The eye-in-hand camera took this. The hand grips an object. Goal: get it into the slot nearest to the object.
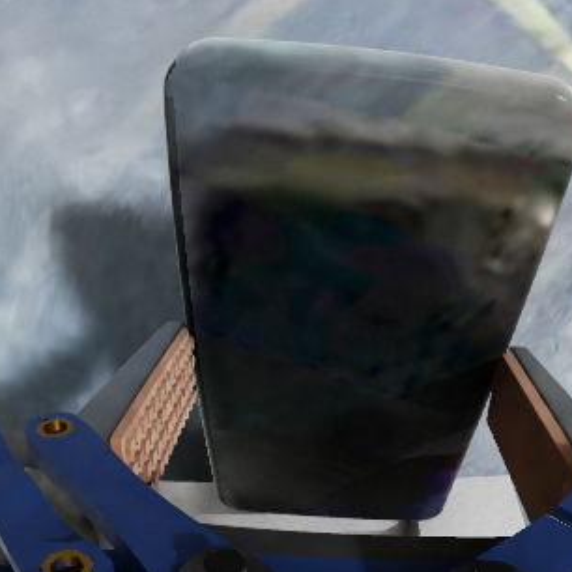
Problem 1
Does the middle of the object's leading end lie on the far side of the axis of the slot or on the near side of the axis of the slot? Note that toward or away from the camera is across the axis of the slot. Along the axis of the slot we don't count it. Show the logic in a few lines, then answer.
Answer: Leading end at (329, 508), slot at (306, 530)
Gap along the axis ≈ 5.6 mm
Pushed straight in, it lands at (328, 516)
Its miss has a component of 15.4 px to the far side
Scale that way ≈ 2.37 px/mm
Offset = 15.4 / 2.37 = 6.5 mm
So: Far side
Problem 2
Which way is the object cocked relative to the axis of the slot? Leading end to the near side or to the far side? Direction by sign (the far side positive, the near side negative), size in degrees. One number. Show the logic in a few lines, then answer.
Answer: If it were straight, the object would be seen about 33° from end-on
It's seen about 28° from end-on
Its back end leans 33 - 28 = 5° to the near side, so its leading end points to the far side
So: 5
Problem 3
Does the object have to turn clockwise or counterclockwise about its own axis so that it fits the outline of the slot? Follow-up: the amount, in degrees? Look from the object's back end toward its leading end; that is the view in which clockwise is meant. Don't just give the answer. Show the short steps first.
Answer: Across its leading end, its midline runs from (231, 501) to (427, 512)
Matched to the slot, that would run from (230, 509) to (426, 504)
So it's rolled about 6° clockwise
So: Counterclockwise, 6 deg
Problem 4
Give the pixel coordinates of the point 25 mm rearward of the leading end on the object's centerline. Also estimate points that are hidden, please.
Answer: (333, 472)
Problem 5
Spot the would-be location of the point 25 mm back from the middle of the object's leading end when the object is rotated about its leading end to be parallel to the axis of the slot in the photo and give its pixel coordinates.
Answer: (334, 467)
